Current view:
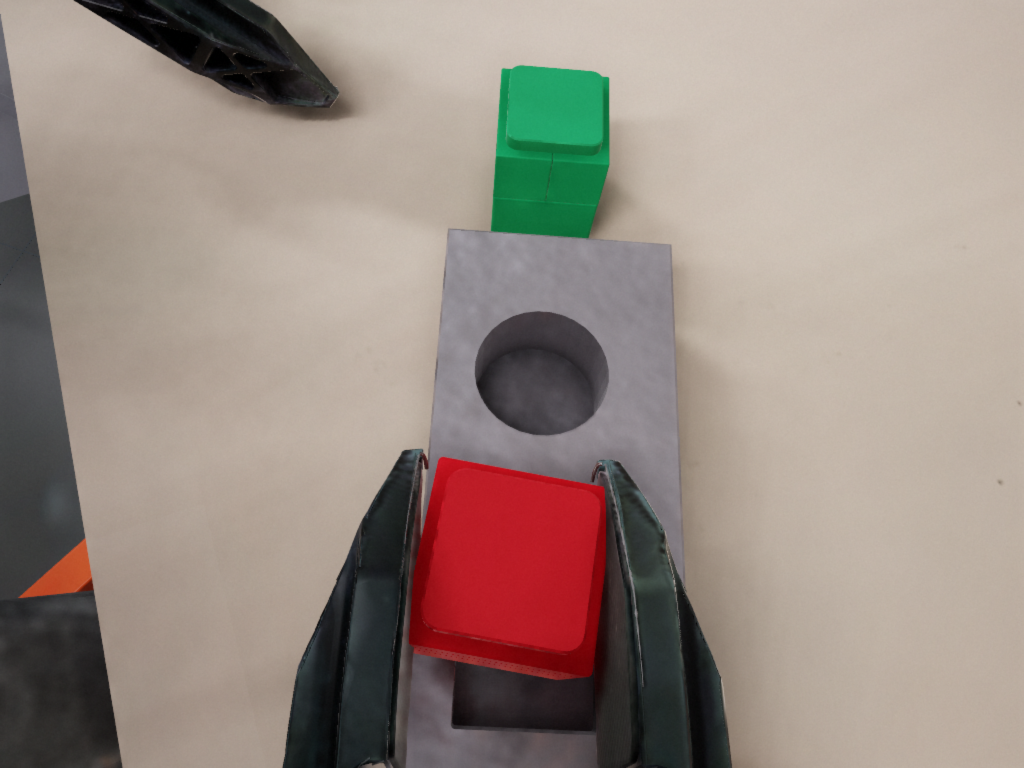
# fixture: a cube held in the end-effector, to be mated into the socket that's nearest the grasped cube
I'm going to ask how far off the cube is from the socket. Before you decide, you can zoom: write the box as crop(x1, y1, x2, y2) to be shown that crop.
crop(310, 298, 780, 768)
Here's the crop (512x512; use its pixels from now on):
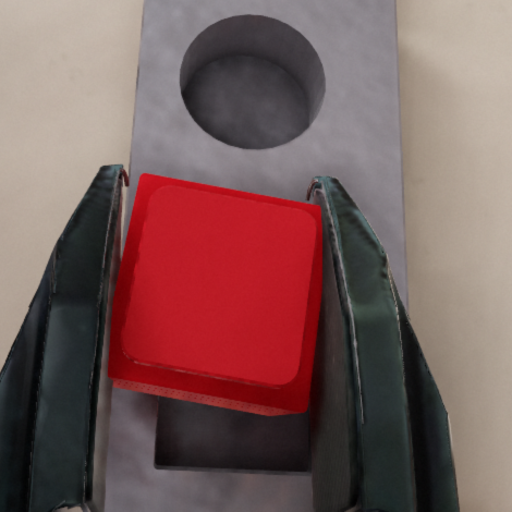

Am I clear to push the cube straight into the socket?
No. Turn the cube 7° anticlockwise, as seen from its rear end. Move the cube 8 mm to the right and 12 mm toward the bottom of the picture. Then guide it straight in.

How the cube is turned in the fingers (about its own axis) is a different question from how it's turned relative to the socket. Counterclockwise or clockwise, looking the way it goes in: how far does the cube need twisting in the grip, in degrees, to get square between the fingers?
counterclockwise, 8 degrees

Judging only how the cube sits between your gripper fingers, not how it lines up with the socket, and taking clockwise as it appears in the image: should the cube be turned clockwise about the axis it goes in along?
No

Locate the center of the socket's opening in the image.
(243, 380)

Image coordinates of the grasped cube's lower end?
(205, 317)

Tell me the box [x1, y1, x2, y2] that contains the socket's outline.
[152, 290, 327, 477]

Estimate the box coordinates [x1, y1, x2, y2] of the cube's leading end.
[108, 224, 295, 416]

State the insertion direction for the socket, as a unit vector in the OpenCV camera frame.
[-0.06, 0.38, 0.92]

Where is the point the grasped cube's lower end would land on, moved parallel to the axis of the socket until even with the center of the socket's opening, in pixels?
(204, 320)

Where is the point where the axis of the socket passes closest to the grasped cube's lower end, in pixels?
(246, 379)
